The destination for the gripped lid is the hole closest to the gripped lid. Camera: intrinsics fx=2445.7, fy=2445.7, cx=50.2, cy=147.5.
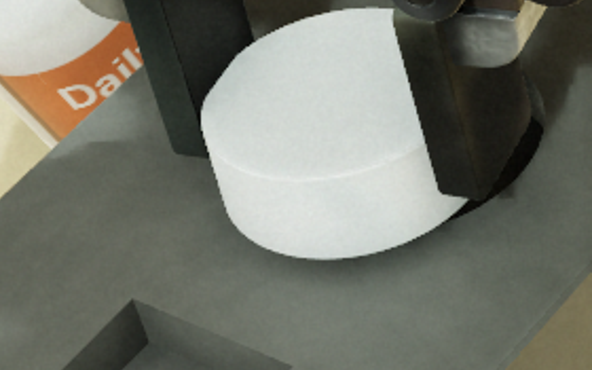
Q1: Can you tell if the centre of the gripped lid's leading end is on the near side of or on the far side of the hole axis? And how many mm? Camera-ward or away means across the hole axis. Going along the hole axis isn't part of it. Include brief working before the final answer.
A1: Leading end at (355, 168), hole at (399, 136)
Gap along the axis ≈ 1.6 mm
Pushed straight in, it lands at (357, 176)
Its miss has a component of 27.3 px to the near side
Scale that way ≈ 3.86 px/mm
Offset = 27.3 / 3.86 = 7.1 mm
Answer: 7.1 mm to the near side

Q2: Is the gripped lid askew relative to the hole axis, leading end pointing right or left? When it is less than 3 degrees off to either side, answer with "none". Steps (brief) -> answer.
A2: Leading end at (355, 168)
10 mm back along its center line: (342, 121)
If it were straight, that would be at (342, 123)
The difference has a component of 0.5 px right
At about 6.24 px/mm, that's 0.5 / 6.24 = 0.1 mm
Its back end leans asin(0.1 / 10) = 1° that way, so its leading end points left
Answer: none

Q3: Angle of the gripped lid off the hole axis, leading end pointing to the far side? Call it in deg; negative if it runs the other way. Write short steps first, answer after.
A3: Leading end at (355, 168)
10 mm back along its center line: (342, 121)
If it were straight, that would be at (342, 123)
The difference has a component of 1.1 px to the far side
At about 3.87 px/mm, that's 1.1 / 3.87 = 0.3 mm
Its back end leans asin(0.3 / 10) = 2° that way, so its leading end points to the near side
Answer: -2

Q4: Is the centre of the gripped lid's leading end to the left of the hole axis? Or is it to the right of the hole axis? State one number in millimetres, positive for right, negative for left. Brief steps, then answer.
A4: Leading end at (355, 168), hole at (399, 136)
Gap along the axis ≈ 1.6 mm
Pushed straight in, it lands at (357, 176)
Its miss has a component of 51.3 px left
Scale that way ≈ 6.11 px/mm
Offset = 51.3 / 6.11 = 8.4 mm
Answer: -8.4
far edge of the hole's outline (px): (375, 52)
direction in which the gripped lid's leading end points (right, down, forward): [0.28, 0.76, 0.58]
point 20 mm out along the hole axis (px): (374, 43)
